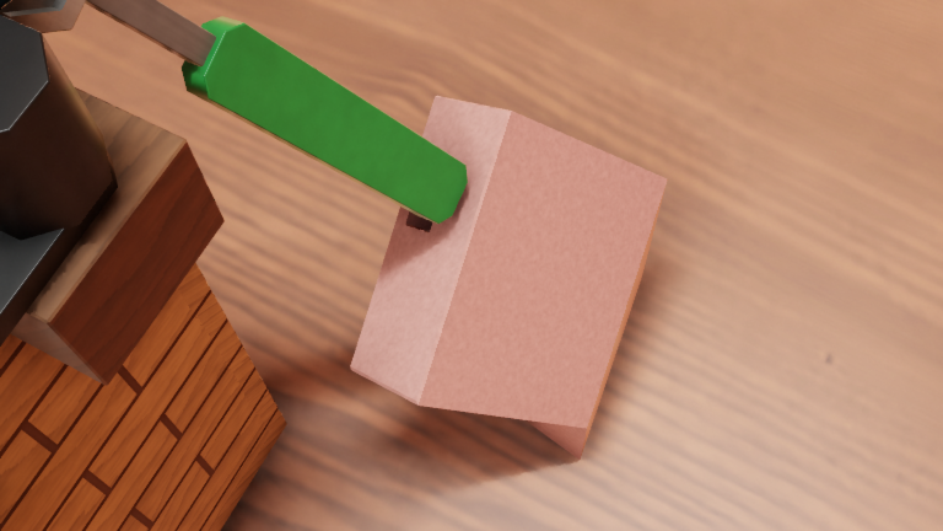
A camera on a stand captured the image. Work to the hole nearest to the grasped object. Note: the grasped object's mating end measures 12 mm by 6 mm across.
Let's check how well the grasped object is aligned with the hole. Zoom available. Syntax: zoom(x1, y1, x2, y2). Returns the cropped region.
zoom(220, 0, 620, 400)
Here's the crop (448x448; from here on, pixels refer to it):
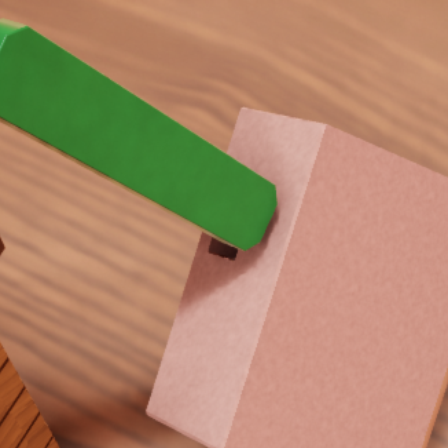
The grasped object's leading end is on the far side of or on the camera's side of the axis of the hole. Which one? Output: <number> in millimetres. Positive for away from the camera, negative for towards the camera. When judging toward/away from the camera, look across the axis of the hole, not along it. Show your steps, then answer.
Leading end at (256,218), hole at (232,219)
Gap along the axis ≈ 2.5 mm
Pushed straight in, it lands at (267,222)
Its miss has a component of 33.7 px towards the camera
Scale that way ≈ 3.96 px/mm
Offset = 33.7 / 3.96 = 8.5 mm
Final answer: -8.5
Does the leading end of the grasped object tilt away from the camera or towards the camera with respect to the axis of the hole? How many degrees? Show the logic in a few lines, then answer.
Leading end at (256,218)
50 mm back along its center line: (47,94)
If it were straight, that would be at (2,133)
The difference has a component of 24.7 px towards the camera
At about 3.92 px/mm, that's 24.7 / 3.92 = 6.3 mm
Its rear end leans asin(6.3 / 50) = 7° that way, so its leading end points away from the camera
Final answer: 7 degrees away
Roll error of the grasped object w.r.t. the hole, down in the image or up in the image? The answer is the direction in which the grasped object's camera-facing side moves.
down
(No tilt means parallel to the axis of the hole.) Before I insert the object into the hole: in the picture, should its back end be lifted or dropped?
Dropped
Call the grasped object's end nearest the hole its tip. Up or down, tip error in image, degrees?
Down 8°
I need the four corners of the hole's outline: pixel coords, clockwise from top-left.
(230,178), (258,186), (234,261), (207,252)
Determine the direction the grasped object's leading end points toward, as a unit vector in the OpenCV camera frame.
[0.55, 0.28, 0.79]
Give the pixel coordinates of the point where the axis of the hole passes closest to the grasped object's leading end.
(222,216)
